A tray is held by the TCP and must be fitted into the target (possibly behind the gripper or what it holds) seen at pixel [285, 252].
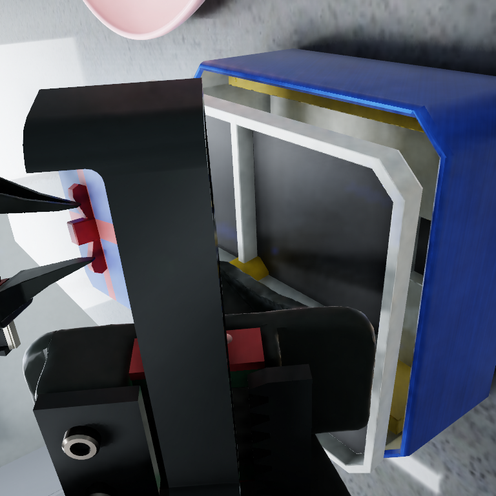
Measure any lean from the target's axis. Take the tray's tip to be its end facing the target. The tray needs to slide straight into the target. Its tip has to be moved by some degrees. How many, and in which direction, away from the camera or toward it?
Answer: 4 degrees, toward the camera.
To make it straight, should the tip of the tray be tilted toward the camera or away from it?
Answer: The tip should be tilted 4° toward the camera.
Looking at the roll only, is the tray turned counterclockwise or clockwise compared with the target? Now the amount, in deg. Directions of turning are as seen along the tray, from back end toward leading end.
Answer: Clockwise, 3°
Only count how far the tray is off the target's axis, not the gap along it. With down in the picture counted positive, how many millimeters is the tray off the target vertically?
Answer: 1.7 mm
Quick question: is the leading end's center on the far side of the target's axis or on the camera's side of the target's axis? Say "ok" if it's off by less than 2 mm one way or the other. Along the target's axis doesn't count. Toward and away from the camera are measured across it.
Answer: ok
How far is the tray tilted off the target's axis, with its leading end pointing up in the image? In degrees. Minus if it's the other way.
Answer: 7
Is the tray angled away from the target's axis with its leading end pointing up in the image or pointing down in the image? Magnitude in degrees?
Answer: Up, 7°
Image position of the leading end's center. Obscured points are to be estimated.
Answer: (261, 267)
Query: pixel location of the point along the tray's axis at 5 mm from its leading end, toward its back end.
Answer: (250, 273)
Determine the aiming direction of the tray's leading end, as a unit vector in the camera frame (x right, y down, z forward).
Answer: [0.72, -0.39, 0.57]
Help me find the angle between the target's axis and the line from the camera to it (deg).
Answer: 56°
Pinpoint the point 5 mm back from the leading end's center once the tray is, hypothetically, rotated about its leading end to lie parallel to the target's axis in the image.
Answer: (249, 271)
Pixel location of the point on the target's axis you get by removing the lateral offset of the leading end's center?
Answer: (258, 262)
